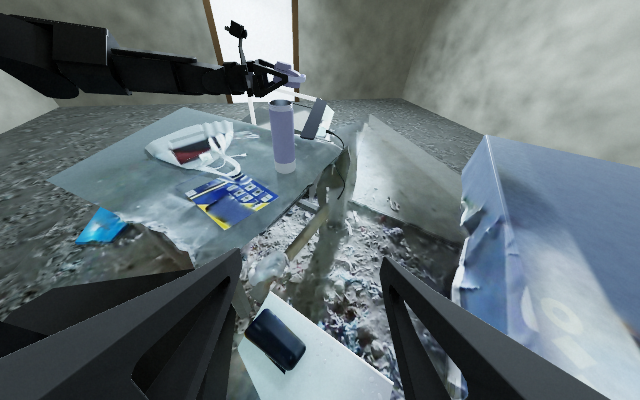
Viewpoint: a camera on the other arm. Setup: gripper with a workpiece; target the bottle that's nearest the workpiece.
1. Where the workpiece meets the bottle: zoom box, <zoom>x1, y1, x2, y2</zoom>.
<zoom>230, 30, 330, 130</zoom>
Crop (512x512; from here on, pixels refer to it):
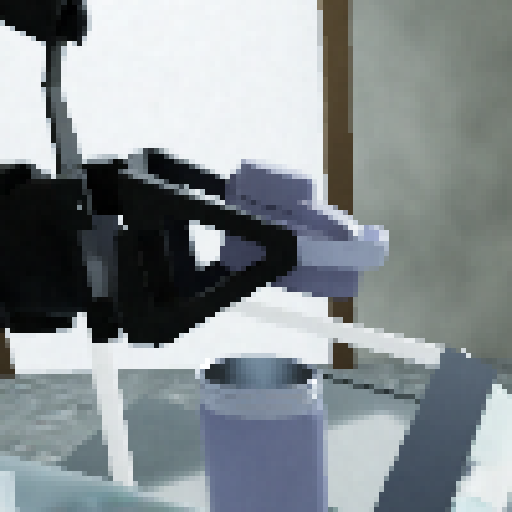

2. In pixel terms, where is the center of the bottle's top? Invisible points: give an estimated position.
(258, 371)

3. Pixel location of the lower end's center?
(290, 277)

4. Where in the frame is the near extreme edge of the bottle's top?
(259, 389)

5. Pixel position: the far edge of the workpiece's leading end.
(288, 264)

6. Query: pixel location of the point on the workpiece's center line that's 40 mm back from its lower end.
(300, 184)

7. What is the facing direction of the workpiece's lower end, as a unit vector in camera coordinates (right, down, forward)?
[-0.23, 0.75, 0.62]

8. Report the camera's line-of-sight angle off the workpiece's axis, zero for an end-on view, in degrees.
80 degrees

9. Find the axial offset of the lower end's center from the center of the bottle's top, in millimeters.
41.4 mm

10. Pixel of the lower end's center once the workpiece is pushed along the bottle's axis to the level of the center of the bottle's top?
(294, 366)

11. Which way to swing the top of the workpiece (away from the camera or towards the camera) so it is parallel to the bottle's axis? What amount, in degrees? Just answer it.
Towards, 1 degree

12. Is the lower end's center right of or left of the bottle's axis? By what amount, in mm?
Unclear from this view: somewhere between 12.0 mm right and 24.0 mm right. A closer look or another angle would help.

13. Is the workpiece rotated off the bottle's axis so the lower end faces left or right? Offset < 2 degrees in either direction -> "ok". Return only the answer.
Left

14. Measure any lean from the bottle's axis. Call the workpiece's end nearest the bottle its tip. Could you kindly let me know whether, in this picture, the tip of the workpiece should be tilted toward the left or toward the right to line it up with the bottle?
The tip should be tilted toward the right.
